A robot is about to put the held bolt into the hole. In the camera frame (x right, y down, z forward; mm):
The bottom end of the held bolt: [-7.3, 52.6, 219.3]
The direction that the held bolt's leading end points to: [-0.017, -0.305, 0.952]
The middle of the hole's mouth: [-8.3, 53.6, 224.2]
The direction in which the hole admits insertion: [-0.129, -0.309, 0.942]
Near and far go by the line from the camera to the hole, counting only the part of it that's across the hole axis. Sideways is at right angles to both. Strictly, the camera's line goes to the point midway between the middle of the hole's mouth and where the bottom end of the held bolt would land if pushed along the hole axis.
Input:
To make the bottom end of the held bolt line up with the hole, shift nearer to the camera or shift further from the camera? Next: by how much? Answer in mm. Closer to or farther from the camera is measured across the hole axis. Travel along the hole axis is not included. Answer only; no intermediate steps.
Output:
Further, 2 mm

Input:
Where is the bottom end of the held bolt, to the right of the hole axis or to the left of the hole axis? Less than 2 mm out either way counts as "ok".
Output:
ok

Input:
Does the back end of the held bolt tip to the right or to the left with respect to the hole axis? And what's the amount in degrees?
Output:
Left, 6°

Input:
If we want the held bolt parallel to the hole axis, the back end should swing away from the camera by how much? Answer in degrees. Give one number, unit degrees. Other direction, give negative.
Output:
1
